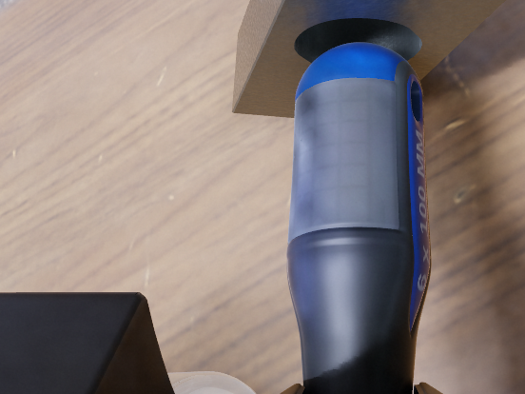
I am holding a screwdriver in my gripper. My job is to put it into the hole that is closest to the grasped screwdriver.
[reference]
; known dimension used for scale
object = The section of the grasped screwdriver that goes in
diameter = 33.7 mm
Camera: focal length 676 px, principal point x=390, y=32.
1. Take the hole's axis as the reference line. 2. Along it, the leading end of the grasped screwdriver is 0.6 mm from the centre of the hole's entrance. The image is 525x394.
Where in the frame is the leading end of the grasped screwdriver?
x=359, y=52
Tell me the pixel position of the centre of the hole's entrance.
x=358, y=46
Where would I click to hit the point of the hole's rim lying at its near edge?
x=357, y=17
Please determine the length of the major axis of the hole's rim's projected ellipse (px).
128
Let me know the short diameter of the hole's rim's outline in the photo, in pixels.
52
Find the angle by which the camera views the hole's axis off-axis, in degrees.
66
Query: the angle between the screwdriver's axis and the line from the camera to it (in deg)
61
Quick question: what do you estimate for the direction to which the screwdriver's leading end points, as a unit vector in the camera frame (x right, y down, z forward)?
[-0.03, -0.86, 0.51]
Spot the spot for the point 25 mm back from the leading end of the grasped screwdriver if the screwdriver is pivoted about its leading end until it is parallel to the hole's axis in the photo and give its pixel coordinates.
x=360, y=140
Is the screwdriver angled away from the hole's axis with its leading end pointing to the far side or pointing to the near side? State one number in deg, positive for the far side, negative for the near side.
5
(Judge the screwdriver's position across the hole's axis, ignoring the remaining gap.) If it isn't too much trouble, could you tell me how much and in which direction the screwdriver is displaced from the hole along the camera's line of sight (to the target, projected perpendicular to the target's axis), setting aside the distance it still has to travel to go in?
3 mm away from the camera
